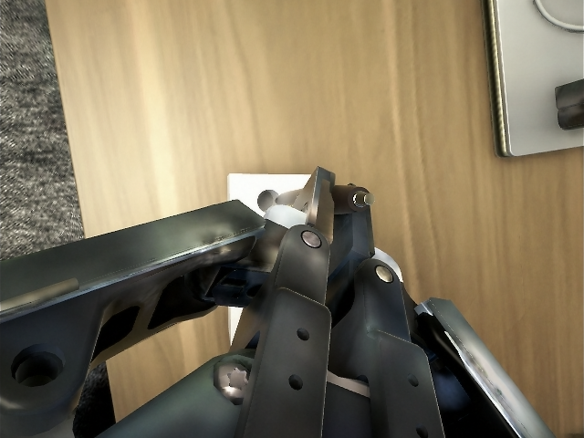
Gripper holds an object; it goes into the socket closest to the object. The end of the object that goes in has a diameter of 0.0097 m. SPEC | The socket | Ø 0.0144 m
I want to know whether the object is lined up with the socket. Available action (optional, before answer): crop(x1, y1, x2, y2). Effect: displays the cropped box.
crop(230, 160, 330, 260)
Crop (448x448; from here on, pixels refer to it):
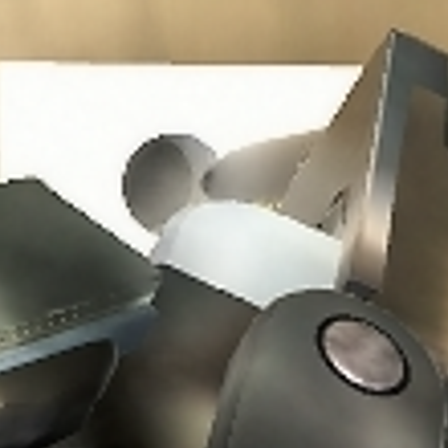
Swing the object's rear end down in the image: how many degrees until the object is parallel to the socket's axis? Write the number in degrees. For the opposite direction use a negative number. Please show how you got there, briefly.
Leading end at (220, 183)
30 mm back along its center line: (263, 182)
If it were straight, that would be at (262, 189)
The difference has a component of 6.6 px up in the image
At about 8.45 px/mm, that's 6.6 / 8.45 = 0.8 mm
Its rear end leans asin(0.8 / 30) = 2° that way, so its leading end points down in the image
Final answer: +2
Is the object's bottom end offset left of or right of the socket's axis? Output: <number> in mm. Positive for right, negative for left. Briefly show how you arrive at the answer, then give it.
Leading end at (220, 183), socket at (174, 185)
Gap along the axis ≈ 2.1 mm
Pushed straight in, it lands at (217, 182)
Its miss has a component of 43.1 px right
Scale that way ≈ 7.26 px/mm
Offset = 43.1 / 7.26 = 5.9 mm
Final answer: +5.9
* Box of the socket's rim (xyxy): [121, 132, 227, 238]
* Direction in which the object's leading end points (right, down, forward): [-0.20, -0.04, 0.98]
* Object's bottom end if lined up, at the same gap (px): (176, 186)
